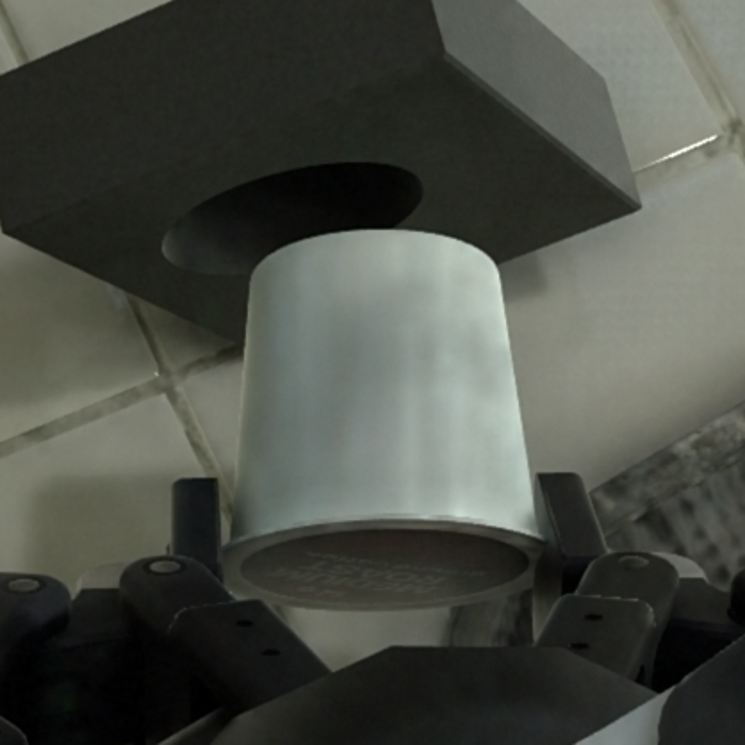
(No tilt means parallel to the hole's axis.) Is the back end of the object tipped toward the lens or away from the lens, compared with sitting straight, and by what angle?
Toward the lens, 2°

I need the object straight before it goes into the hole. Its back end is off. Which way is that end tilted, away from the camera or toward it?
Toward the camera.

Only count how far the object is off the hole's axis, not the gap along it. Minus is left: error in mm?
10 mm

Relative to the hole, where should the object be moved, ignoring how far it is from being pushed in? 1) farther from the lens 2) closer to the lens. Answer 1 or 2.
1

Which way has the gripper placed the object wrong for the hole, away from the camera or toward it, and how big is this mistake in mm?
Toward the camera, 17 mm.

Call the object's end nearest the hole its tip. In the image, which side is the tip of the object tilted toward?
Right

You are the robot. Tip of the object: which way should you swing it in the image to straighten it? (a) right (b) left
b
